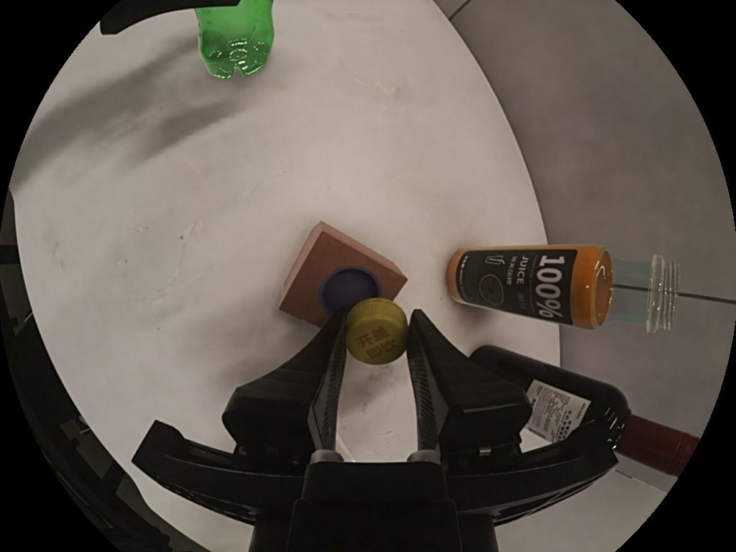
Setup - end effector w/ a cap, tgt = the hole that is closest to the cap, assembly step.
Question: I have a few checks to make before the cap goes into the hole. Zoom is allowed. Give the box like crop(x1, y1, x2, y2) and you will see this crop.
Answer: crop(290, 230, 460, 400)
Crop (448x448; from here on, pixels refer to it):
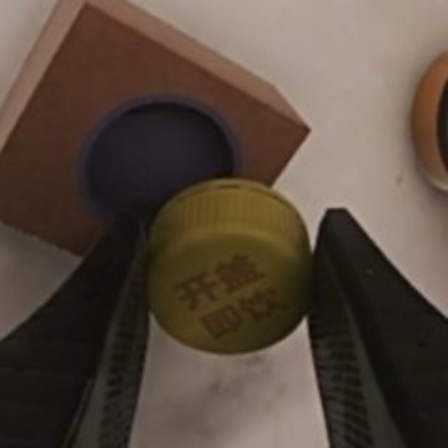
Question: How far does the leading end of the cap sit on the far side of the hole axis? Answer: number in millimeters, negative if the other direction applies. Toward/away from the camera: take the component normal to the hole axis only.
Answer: 10.4
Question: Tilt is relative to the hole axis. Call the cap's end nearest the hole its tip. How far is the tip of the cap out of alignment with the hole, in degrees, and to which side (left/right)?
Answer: 12 degrees, right
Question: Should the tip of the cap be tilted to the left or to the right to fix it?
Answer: The tip should be tilted to the left.
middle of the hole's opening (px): (160, 172)
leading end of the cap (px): (229, 247)
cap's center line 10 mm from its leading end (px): (229, 279)
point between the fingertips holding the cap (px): (230, 256)
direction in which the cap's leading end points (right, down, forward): [0.02, -0.41, 0.91]
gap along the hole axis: 18.8 mm
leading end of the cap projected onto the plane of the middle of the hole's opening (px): (209, 199)
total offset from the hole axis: 13.0 mm
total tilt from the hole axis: 13 degrees
